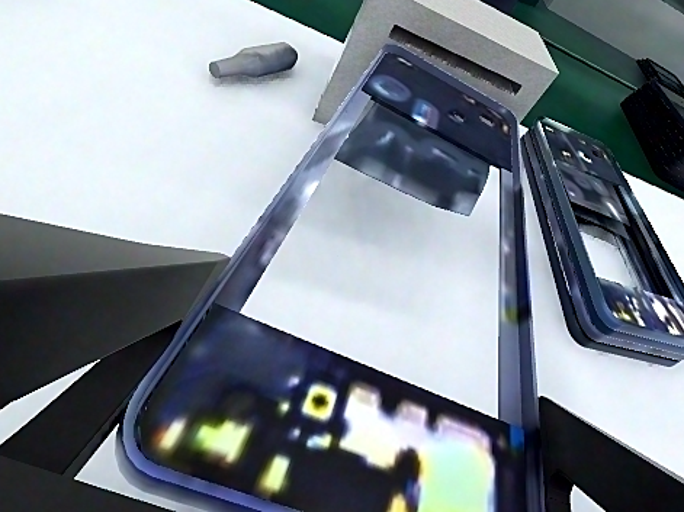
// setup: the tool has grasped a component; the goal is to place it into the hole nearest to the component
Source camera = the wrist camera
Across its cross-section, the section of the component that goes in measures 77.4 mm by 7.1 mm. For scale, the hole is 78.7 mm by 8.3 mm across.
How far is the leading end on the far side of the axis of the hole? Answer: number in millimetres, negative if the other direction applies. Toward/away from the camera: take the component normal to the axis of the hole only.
3.8
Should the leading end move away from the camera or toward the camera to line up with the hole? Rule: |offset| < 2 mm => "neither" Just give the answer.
toward
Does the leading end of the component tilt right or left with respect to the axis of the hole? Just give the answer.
right
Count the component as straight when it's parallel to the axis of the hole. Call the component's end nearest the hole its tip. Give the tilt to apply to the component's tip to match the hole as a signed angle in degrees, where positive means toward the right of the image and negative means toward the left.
-8.2°
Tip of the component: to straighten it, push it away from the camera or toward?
Toward
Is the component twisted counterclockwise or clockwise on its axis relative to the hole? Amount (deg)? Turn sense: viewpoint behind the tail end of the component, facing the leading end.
1.2 degrees clockwise
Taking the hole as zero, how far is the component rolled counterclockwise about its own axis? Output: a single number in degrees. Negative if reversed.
-1.2
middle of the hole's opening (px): [458, 62]
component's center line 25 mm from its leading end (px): [446, 105]
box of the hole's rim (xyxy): [387, 23, 523, 96]
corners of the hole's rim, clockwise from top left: [394, 23], [523, 85], [514, 96], [387, 37]
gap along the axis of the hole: 12.9 mm
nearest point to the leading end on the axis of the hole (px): [460, 74]
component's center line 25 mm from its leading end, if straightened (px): [454, 110]
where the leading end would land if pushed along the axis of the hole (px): [451, 69]
